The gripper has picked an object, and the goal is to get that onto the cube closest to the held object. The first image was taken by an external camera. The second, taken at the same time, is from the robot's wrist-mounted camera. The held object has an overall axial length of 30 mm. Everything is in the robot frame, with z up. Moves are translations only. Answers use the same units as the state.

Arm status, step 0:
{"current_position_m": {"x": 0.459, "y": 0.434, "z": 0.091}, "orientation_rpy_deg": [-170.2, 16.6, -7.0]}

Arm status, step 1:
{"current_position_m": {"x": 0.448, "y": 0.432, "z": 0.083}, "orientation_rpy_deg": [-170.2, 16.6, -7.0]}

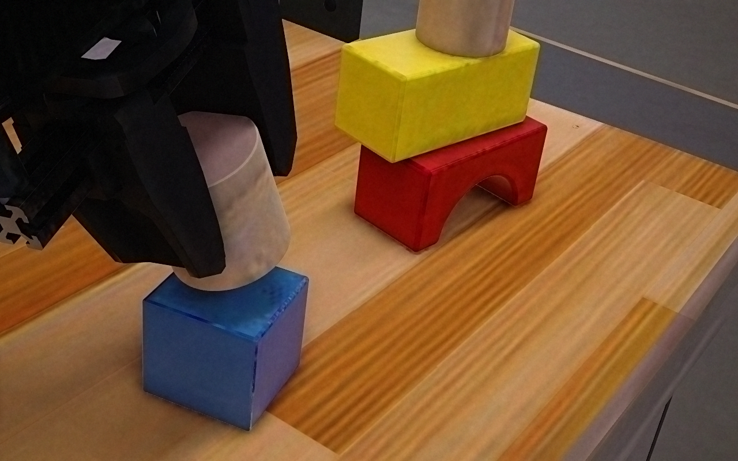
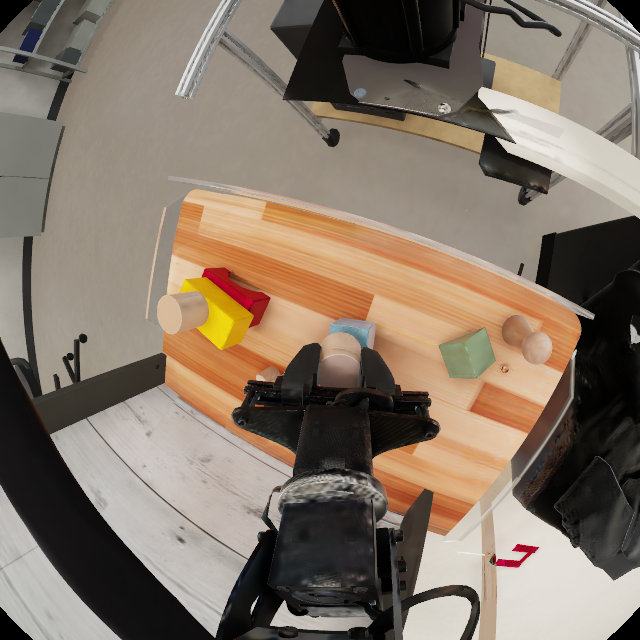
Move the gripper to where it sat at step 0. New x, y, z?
{"x": 0.459, "y": 0.434, "z": 0.091}
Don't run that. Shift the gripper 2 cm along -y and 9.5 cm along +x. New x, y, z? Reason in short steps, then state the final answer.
Now at {"x": 0.448, "y": 0.432, "z": 0.083}
Move by {"x": 0.095, "y": -0.020, "z": 0.000}
x: 0.448 + 0.095 = 0.543
y: 0.432 - 0.020 = 0.412
z: 0.083 + 0.000 = 0.083
Final answer: {"x": 0.543, "y": 0.412, "z": 0.083}
